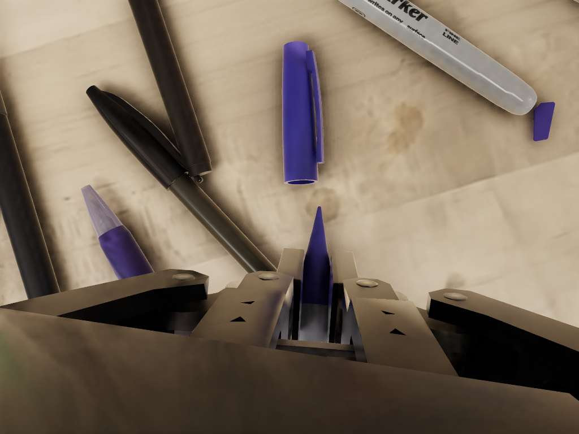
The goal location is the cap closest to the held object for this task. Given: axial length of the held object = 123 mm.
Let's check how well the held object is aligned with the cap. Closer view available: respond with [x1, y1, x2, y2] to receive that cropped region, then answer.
[250, 160, 420, 330]
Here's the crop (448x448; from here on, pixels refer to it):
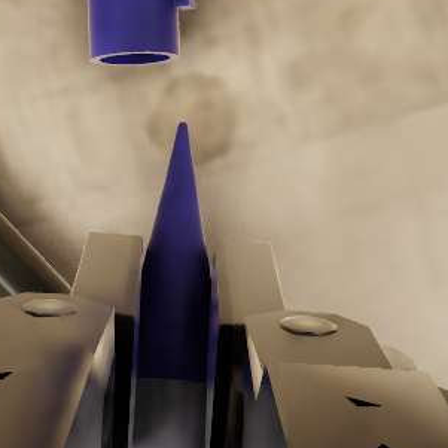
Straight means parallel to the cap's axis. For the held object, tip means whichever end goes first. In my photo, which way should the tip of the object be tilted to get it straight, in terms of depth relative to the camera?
Toward the camera
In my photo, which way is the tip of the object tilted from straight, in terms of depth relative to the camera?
Away from the camera
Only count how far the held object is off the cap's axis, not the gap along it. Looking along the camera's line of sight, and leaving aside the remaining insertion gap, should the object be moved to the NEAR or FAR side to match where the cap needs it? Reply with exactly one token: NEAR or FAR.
FAR
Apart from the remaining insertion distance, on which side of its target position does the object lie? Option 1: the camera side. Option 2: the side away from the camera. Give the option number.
1
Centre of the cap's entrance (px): (134, 59)
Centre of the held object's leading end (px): (183, 122)
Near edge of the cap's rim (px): (134, 53)
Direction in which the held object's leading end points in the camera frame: [0.06, -0.96, 0.27]
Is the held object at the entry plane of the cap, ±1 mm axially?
No
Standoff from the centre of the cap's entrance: 9 mm
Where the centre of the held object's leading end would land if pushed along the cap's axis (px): (179, 47)
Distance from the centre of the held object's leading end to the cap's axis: 10 mm
